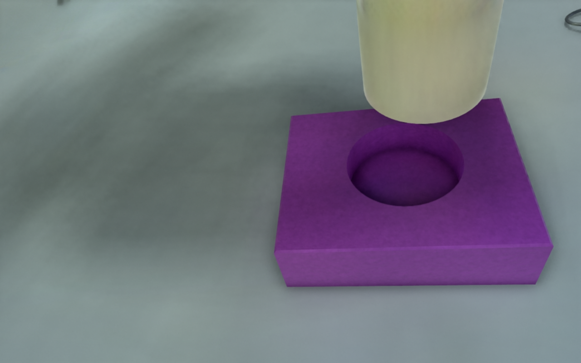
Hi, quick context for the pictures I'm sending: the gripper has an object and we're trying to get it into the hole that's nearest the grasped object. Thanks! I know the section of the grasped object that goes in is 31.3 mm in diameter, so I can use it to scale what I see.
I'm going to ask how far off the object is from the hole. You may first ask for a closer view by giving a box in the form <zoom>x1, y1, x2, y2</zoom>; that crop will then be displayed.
<zoom>261, 0, 581, 320</zoom>
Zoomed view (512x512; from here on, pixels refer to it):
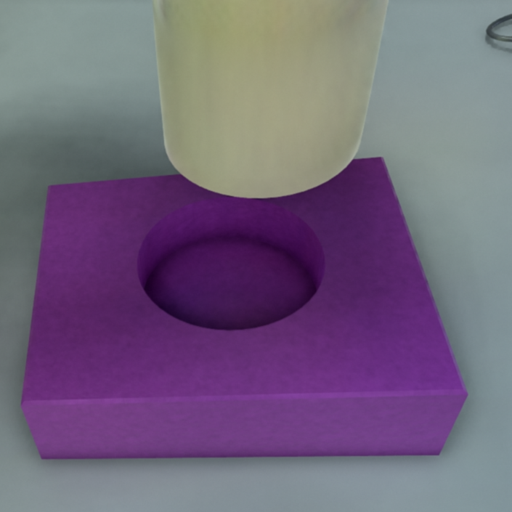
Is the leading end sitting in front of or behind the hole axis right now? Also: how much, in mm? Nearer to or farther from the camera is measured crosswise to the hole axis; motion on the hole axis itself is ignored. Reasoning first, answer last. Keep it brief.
Leading end at [258, 146], hole at [227, 258]
Gap along the axis ≈ 24.4 mm
Pushed straight in, it lands at [253, 247]
Its miss has a component of 10.9 px away from the viewer
Scale that way ≈ 3.76 px/mm
Offset = 10.9 / 3.76 = 2.9 mm
Final answer: 2.9 mm behind
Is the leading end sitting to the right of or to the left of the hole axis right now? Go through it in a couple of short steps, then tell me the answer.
Leading end at [258, 146], hole at [227, 258]
Gap along the axis ≈ 24.4 mm
Pushed straight in, it lands at [253, 247]
Its miss has a component of 25.2 px to the right
Scale that way ≈ 5.38 px/mm
Offset = 25.2 / 5.38 = 4.7 mm
Final answer: Right
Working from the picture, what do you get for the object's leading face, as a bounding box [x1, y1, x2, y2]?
[171, 95, 352, 205]
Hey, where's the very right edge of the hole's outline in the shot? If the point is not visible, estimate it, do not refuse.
[325, 260]
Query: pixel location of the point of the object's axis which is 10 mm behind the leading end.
[261, 95]
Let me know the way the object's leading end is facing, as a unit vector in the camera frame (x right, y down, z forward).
[0.18, 0.65, 0.74]
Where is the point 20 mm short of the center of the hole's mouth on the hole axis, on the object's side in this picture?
[228, 178]
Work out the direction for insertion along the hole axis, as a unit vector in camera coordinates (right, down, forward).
[0.18, 0.65, 0.74]
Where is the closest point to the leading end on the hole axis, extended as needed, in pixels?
[229, 157]
